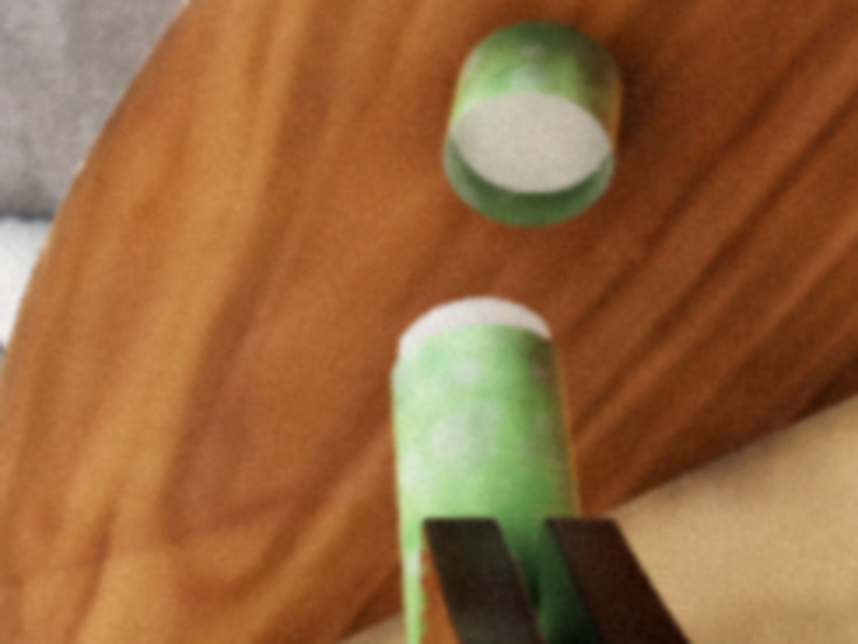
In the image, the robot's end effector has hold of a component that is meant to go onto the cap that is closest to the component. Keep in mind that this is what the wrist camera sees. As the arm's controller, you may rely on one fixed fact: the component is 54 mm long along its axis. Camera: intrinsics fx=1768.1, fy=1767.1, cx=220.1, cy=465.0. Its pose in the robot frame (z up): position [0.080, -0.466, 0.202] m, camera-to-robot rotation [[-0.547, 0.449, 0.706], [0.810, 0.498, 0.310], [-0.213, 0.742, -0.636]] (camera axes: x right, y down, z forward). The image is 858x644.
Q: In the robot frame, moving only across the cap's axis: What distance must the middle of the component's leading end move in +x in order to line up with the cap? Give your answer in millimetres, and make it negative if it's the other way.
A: -11.7
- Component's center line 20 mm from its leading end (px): (489, 498)
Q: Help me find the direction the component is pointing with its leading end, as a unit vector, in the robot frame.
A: [-0.02, -0.28, -0.96]
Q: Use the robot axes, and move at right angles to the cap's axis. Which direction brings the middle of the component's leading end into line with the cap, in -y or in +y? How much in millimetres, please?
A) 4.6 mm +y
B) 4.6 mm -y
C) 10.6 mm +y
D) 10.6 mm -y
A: B
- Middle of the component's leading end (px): (472, 337)
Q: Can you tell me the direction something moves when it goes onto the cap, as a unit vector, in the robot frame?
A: [0.00, 0.00, -1.00]
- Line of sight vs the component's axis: 55°
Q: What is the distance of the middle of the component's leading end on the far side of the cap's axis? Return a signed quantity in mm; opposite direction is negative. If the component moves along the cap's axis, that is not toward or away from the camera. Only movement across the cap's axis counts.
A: 12.3
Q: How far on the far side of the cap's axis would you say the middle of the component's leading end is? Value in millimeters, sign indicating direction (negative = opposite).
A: 12.3
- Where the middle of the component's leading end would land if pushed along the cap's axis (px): (494, 216)
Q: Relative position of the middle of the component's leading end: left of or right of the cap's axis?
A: Left
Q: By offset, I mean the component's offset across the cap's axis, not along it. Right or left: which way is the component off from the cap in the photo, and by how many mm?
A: Left, 2.7 mm
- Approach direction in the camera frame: [0.21, -0.74, 0.64]
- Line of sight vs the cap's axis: 38°
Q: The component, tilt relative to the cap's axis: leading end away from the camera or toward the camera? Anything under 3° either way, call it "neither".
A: Toward
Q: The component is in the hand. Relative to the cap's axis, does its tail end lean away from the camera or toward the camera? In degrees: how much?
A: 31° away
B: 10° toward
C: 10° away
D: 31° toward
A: C
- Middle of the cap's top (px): (532, 134)
